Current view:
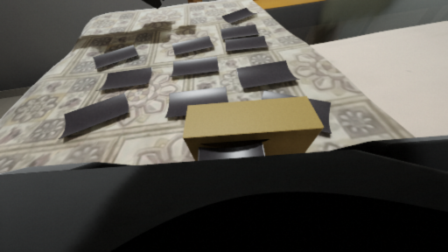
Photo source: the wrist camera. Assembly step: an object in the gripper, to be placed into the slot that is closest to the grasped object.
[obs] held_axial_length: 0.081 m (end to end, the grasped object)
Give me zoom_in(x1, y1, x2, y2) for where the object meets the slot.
zoom_in(180, 80, 310, 210)
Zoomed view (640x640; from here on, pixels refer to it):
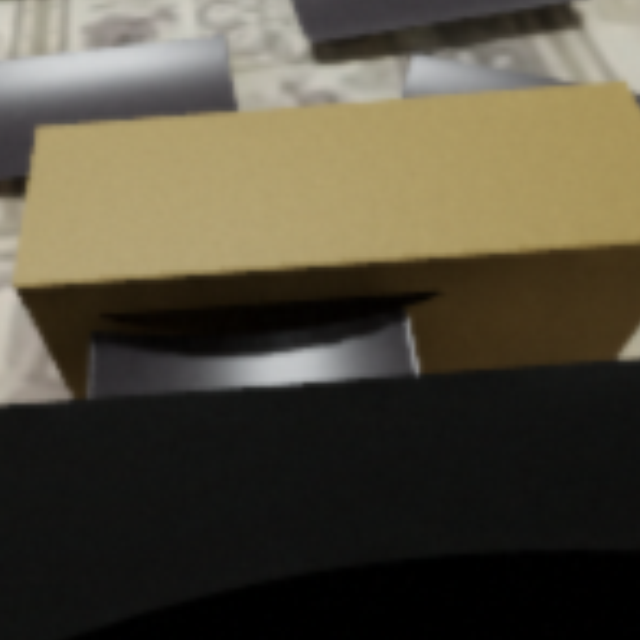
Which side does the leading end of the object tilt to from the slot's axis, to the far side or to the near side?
Near side
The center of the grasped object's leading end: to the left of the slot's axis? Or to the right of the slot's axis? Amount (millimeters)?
Left, 3.7 mm
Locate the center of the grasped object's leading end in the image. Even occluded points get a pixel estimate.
(248, 326)
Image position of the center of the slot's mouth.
(271, 319)
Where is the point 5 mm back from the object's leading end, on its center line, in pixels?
(250, 356)
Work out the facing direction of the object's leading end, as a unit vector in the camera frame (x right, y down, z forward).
[-0.05, -0.86, 0.50]
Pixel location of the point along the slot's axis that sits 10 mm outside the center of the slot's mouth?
(276, 377)
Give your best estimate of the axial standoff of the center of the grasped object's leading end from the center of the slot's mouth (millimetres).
1.0 mm
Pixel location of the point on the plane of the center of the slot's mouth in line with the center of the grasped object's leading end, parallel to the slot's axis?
(247, 321)
